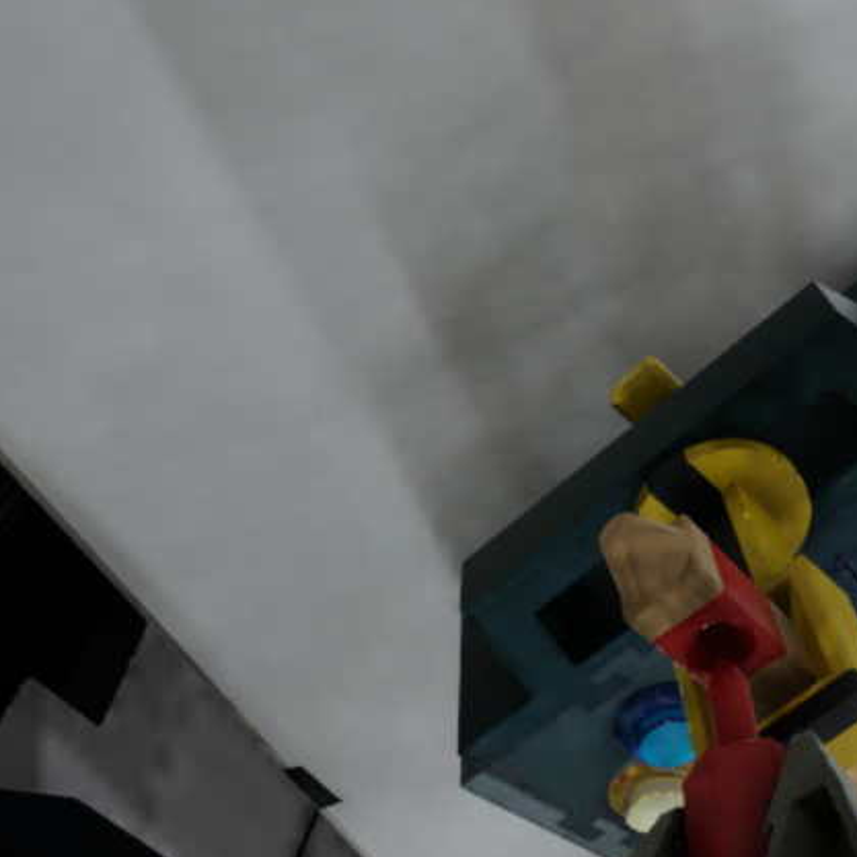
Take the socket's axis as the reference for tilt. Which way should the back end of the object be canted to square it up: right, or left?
It should be canted right.
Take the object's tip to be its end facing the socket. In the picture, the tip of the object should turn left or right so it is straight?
left
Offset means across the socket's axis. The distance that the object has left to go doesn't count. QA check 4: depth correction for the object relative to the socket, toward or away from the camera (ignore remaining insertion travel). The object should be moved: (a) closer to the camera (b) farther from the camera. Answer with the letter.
a
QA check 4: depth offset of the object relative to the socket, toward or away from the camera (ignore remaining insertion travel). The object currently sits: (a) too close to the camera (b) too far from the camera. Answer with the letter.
b
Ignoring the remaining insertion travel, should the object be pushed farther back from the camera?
No.
